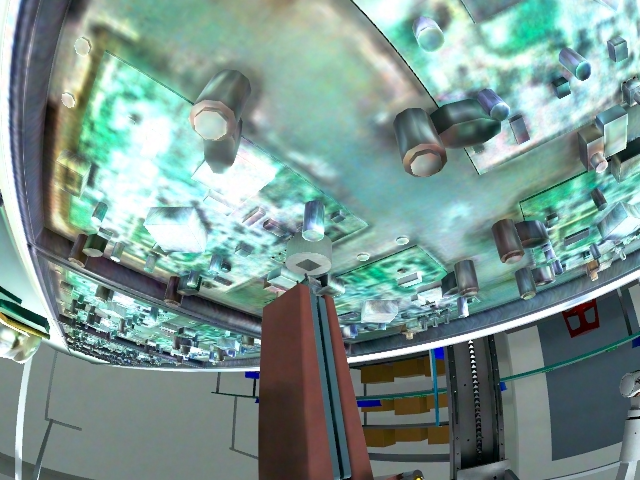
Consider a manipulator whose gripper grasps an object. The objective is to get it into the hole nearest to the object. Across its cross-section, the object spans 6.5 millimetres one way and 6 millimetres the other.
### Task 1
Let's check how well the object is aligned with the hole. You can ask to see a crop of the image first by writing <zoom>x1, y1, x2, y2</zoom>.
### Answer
<zoom>250, 240, 350, 340</zoom>
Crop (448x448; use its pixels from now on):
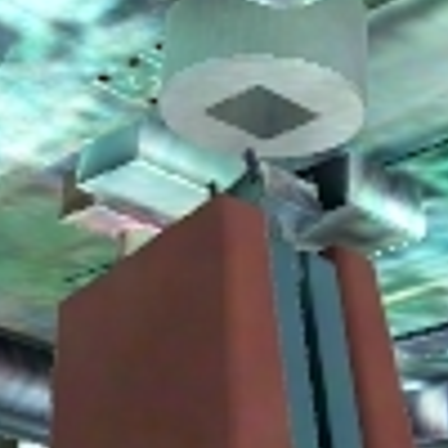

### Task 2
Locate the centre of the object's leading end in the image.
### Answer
[258, 180]

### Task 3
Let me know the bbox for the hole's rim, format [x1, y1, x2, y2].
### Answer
[200, 84, 323, 141]

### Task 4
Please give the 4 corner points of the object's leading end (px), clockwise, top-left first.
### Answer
[207, 185], [250, 146], [310, 174], [267, 211]

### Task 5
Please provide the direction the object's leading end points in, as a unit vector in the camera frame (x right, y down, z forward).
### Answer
[-0.20, -0.65, 0.73]

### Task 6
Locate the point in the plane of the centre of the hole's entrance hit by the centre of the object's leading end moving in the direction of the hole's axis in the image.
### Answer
[261, 114]

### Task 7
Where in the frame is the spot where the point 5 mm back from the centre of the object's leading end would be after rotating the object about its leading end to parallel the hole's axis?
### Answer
[256, 237]

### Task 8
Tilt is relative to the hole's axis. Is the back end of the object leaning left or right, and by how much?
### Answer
Right, 12°

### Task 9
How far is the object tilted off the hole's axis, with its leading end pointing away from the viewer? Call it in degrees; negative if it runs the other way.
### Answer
16

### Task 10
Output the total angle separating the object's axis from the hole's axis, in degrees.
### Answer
20
